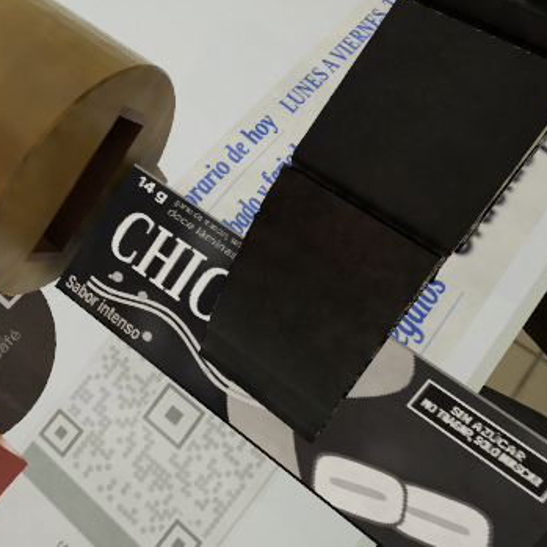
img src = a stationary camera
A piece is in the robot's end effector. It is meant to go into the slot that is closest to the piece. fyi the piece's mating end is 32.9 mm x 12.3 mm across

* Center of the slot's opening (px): (88, 188)
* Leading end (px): (101, 227)
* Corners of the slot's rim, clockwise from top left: (119, 115), (143, 125), (61, 252), (31, 253)
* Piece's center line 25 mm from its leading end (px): (186, 290)
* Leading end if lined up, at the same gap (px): (94, 193)
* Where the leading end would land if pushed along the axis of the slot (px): (96, 223)
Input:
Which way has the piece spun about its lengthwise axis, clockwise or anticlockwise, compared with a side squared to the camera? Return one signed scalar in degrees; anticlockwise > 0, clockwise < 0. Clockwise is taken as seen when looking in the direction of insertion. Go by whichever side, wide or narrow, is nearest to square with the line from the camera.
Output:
5
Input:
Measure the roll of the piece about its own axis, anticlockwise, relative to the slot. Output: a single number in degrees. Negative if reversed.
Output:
-9
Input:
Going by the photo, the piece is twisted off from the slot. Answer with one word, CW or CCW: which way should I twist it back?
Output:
CCW
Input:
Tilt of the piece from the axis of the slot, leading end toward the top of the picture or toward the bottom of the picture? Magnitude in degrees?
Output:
2° down
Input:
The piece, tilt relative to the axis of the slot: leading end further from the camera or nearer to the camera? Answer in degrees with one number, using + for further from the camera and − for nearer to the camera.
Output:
3
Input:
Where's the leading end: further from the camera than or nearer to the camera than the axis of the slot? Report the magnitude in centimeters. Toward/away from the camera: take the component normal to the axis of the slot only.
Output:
1.61 cm further
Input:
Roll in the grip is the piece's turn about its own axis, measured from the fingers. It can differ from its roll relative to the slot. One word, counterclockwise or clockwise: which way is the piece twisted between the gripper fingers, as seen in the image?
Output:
clockwise
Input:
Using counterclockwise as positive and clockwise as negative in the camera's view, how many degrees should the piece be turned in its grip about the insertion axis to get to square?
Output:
+11°
